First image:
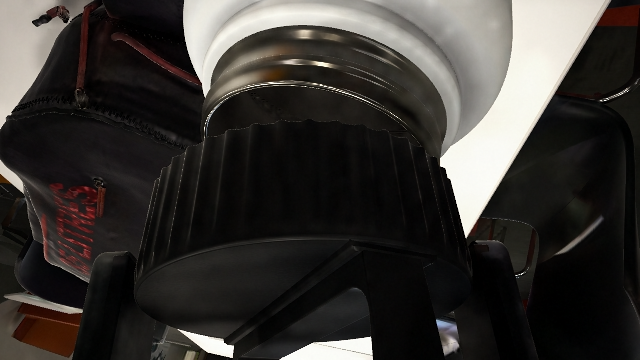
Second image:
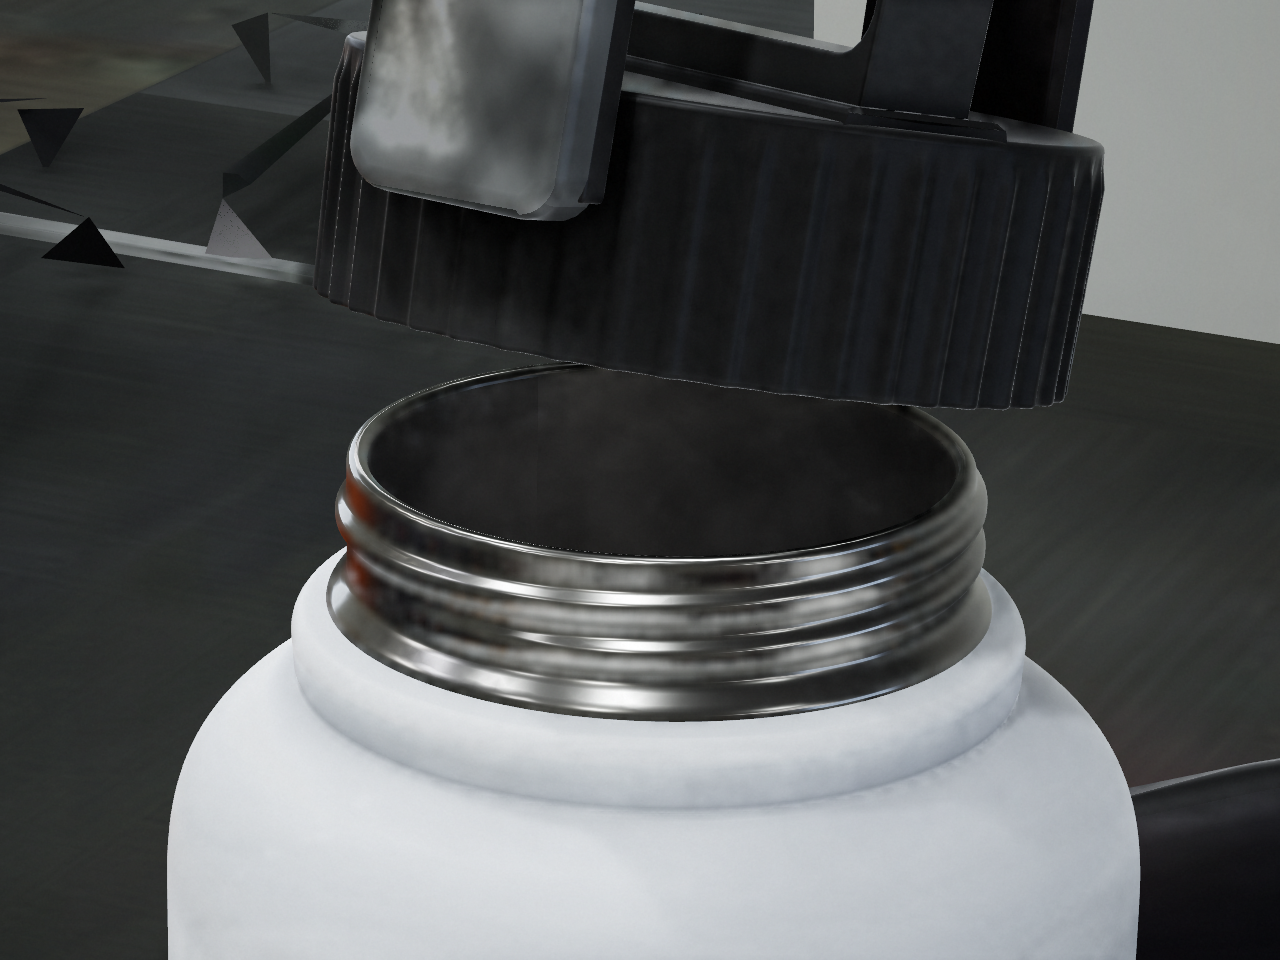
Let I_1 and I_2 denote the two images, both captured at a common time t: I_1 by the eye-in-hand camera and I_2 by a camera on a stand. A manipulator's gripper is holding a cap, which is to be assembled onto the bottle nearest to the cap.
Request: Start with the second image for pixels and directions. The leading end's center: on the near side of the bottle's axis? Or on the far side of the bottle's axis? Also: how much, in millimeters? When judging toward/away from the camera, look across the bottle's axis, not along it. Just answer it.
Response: 1.6 mm to the near side
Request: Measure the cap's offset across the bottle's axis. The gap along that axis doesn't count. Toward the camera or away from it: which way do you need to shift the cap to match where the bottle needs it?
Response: Away
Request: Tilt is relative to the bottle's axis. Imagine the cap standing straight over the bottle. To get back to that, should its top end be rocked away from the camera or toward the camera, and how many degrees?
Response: Toward the camera, 12 degrees.
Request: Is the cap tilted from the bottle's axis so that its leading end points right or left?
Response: Left
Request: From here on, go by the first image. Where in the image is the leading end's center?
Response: [304, 209]
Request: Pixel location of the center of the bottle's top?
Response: [314, 165]
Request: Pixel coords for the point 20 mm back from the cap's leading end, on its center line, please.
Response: [306, 292]
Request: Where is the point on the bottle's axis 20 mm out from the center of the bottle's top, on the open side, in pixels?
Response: [295, 239]
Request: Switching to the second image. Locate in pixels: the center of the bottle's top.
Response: [661, 451]
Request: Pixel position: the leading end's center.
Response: [689, 342]
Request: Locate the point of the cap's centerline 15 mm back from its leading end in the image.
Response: [714, 177]
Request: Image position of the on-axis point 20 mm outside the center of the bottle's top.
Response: [667, 240]
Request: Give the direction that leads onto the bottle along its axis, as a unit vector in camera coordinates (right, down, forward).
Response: [-0.02, 0.94, 0.33]
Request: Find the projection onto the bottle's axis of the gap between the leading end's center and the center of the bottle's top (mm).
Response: 10.9
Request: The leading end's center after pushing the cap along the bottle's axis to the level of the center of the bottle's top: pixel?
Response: [686, 457]
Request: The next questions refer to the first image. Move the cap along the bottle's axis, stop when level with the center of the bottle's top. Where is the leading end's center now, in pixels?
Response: [313, 171]
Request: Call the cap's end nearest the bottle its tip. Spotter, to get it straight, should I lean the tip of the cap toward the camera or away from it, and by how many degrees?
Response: Toward the camera, 3°
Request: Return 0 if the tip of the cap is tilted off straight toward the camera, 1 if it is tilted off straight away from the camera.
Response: 1
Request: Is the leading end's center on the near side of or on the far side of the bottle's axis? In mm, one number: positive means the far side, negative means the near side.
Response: 2.7
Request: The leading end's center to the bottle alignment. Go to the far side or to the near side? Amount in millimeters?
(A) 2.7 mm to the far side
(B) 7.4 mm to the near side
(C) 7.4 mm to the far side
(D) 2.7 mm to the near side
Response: D
